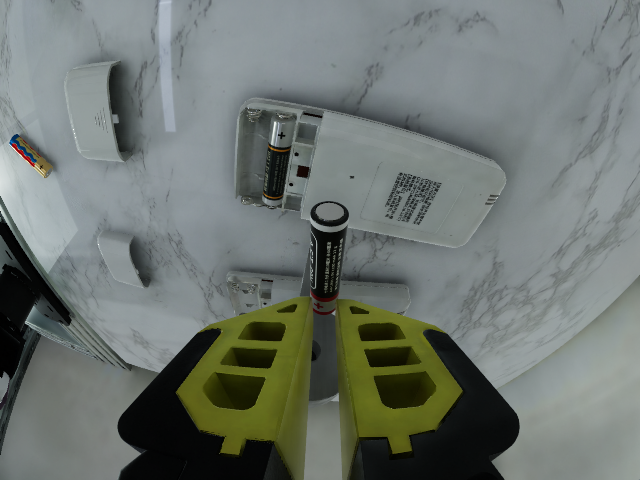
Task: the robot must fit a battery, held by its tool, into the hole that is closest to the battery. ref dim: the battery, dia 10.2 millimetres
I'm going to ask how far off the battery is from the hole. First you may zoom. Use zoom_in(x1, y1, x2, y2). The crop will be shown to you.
zoom_in(220, 210, 390, 380)
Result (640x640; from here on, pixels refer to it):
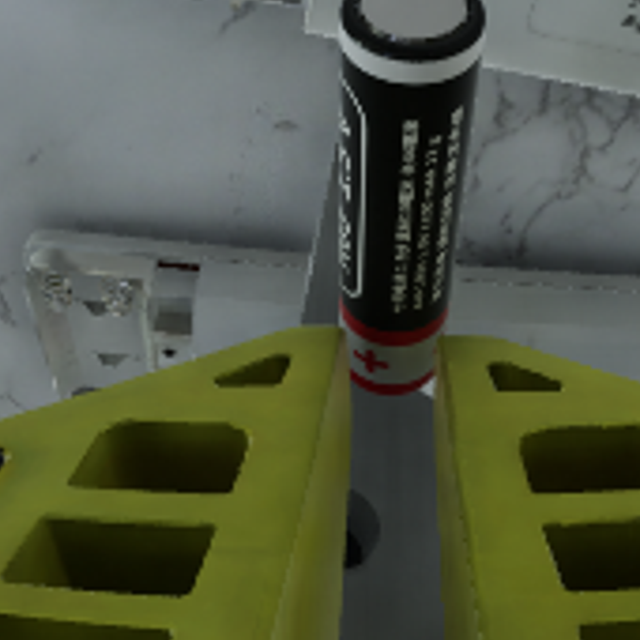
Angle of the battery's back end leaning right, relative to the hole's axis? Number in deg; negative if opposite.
-10
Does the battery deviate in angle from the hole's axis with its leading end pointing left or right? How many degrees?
10 degrees right
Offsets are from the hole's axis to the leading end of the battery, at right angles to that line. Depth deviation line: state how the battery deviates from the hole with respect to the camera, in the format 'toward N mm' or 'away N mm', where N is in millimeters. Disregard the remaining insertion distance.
away 5.9 mm
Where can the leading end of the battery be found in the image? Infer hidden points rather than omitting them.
(389, 360)
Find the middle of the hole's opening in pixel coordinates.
(333, 526)
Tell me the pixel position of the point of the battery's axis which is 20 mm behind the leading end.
(398, 233)
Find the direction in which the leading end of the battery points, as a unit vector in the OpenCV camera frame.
[-0.03, 0.72, 0.70]
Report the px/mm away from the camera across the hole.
7.6
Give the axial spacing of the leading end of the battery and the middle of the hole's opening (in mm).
28.4
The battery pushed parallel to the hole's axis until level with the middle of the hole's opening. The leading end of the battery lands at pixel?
(340, 482)
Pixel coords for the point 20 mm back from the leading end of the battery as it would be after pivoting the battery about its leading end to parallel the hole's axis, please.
(439, 237)
